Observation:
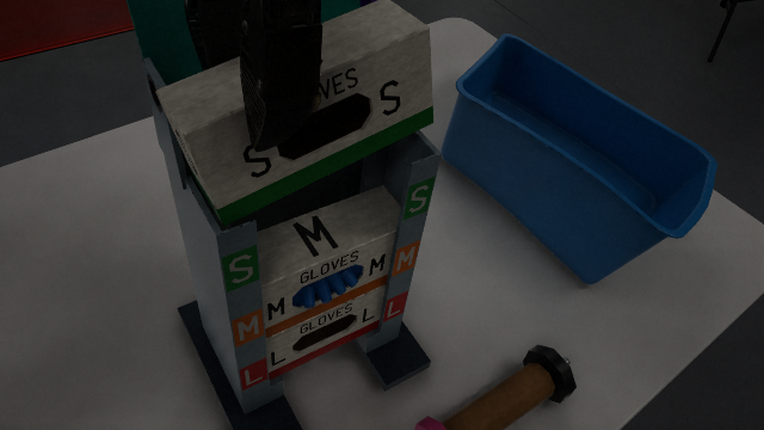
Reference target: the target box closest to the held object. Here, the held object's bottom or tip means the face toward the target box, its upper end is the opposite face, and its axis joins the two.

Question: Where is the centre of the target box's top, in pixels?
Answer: (315, 235)
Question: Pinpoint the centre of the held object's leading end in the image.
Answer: (318, 152)
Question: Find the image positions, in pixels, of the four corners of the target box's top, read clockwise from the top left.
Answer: (205, 249), (383, 183), (416, 222), (231, 299)
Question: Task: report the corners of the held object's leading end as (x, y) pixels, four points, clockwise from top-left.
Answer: (196, 182), (395, 90), (434, 123), (224, 227)
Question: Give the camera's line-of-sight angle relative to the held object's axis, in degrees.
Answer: 50°
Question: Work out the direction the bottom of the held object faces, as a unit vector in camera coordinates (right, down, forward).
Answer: [0.10, 0.67, 0.73]
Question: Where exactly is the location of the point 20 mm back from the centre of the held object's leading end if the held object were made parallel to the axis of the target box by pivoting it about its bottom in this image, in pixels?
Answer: (319, 126)
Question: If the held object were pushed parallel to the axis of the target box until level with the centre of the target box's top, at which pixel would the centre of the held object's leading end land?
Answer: (315, 234)
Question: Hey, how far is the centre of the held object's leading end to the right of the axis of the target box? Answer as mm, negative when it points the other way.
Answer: +0.2
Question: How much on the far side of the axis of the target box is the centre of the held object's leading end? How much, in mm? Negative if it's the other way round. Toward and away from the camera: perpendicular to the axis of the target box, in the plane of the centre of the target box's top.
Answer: +0.7
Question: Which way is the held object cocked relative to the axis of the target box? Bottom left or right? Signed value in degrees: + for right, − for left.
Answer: +11
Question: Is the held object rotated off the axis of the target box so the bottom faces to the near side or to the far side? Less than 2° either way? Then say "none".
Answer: none
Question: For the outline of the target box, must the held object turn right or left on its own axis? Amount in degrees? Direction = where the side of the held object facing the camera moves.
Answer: 0°
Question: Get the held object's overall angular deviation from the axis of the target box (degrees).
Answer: 12°
